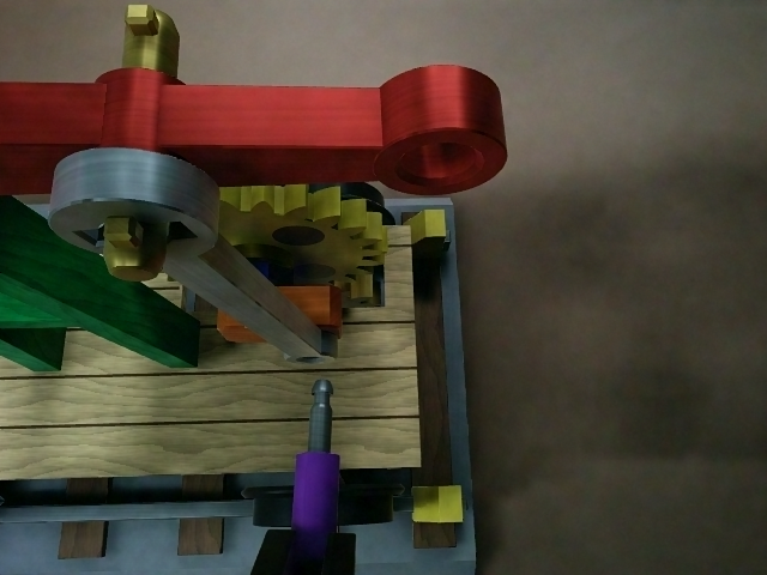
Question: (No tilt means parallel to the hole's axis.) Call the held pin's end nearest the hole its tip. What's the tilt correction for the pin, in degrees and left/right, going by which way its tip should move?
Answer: 3° left
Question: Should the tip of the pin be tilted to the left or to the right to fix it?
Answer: The tip should be tilted to the left.
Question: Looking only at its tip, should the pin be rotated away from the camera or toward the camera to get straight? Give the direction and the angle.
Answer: Toward the camera, 6°
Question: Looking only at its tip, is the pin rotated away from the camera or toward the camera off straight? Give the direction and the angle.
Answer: Away from the camera, 6°
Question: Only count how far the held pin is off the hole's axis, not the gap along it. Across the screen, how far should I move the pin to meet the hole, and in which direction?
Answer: 3 mm to the left
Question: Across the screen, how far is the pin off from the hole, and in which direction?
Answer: 3 mm to the right
